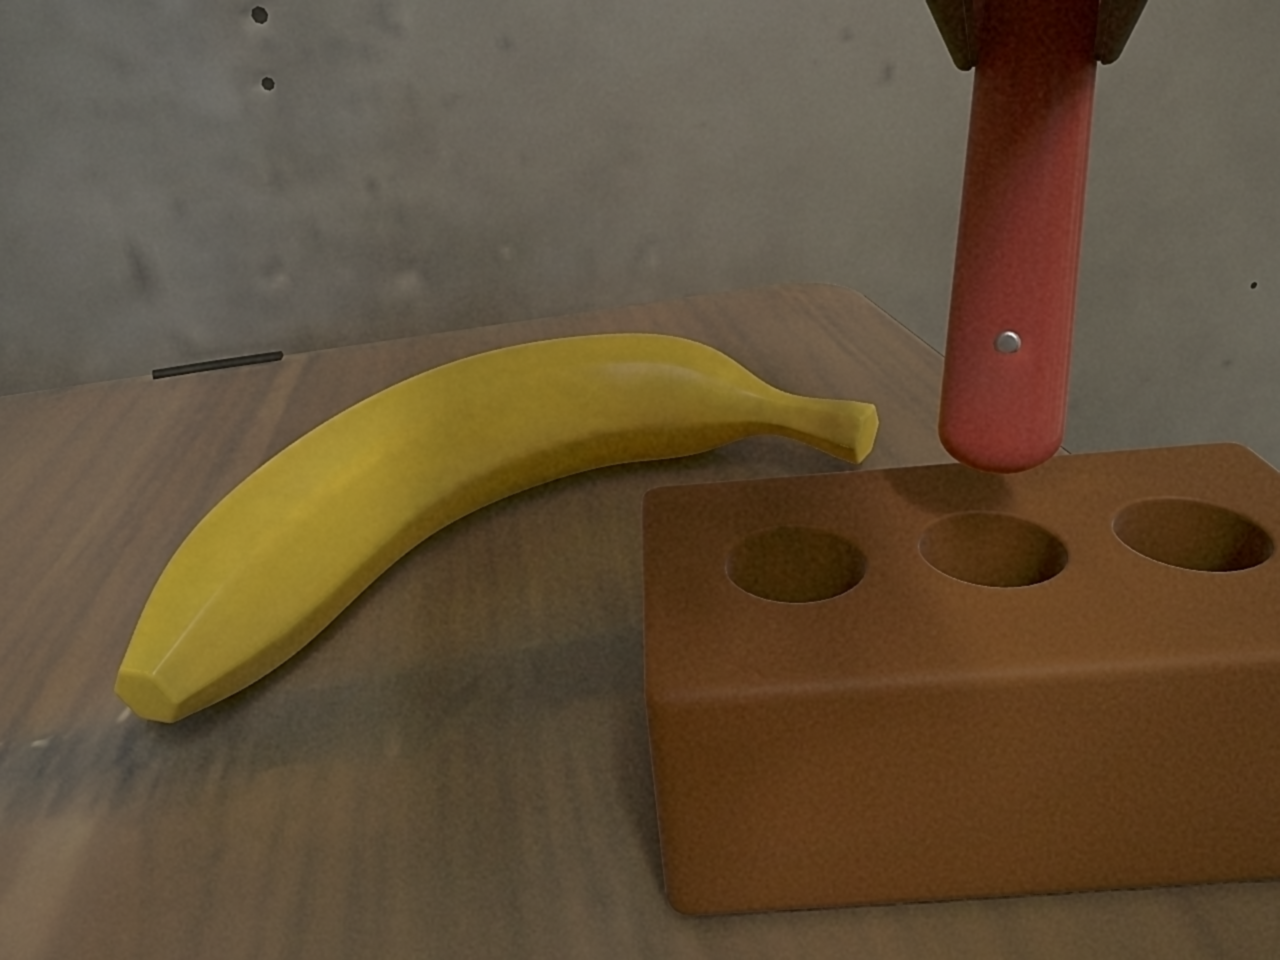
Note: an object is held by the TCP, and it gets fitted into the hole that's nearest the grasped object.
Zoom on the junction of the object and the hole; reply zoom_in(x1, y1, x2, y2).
zoom_in(520, 60, 1280, 820)
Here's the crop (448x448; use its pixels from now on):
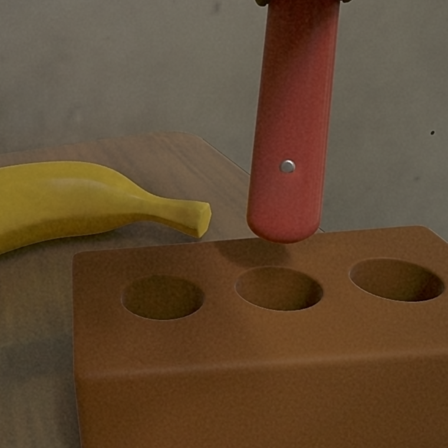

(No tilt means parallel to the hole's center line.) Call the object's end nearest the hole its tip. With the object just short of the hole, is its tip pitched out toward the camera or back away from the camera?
Out toward the camera

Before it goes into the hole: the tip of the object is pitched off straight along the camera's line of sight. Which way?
Toward the lens

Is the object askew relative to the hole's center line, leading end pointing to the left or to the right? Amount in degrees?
1° left

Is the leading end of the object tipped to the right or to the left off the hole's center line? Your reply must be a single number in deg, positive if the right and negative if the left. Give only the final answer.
-1

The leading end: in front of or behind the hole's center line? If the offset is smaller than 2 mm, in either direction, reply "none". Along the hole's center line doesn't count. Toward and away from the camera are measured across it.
behind

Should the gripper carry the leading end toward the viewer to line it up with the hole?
yes
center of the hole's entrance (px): (277, 287)
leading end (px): (280, 242)
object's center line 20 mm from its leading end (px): (288, 158)
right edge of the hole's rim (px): (323, 291)
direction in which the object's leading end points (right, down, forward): [-0.03, 0.98, 0.17]
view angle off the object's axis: 82°
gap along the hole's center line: 9.7 mm
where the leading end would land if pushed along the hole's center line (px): (277, 277)
